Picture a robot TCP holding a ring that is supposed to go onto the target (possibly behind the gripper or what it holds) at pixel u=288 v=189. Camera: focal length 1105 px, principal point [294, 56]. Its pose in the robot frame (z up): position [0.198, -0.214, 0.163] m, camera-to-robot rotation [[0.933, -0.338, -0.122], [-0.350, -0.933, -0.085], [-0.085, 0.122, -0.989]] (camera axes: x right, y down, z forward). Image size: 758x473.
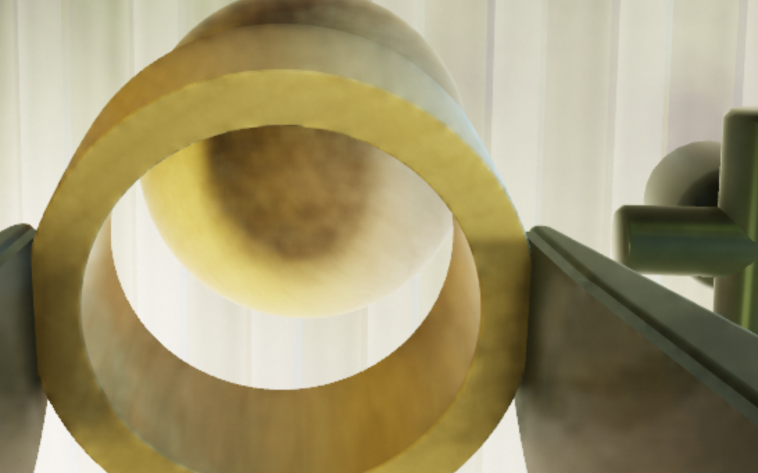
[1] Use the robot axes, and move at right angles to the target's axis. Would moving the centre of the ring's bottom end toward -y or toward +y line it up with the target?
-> +y

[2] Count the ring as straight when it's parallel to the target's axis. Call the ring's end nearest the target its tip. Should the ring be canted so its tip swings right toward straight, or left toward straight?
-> Right

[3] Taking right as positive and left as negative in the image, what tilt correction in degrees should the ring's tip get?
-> 5°

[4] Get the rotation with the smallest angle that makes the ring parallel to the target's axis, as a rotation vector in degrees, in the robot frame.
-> [-9, -2, 0]

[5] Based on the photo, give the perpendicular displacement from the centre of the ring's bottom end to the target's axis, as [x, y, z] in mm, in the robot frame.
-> [-0.3, 1.2, 0.0]

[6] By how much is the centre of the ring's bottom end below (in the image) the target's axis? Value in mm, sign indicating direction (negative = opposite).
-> 1.0

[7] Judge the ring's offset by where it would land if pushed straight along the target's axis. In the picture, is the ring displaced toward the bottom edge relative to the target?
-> Yes

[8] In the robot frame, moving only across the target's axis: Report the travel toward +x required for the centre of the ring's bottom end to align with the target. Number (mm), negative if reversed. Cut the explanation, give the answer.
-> -0.3

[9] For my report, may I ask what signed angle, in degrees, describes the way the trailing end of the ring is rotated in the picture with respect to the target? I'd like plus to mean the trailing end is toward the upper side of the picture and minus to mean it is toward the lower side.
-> -8°
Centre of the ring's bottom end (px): [282, 237]
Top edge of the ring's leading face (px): [281, 22]
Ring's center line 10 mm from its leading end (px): [281, 285]
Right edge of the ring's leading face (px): [501, 234]
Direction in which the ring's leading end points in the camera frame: [-0.01, -0.25, 0.97]
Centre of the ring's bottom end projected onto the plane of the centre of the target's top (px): [295, 199]
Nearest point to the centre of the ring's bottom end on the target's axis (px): [274, 226]
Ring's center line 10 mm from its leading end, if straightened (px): [270, 270]
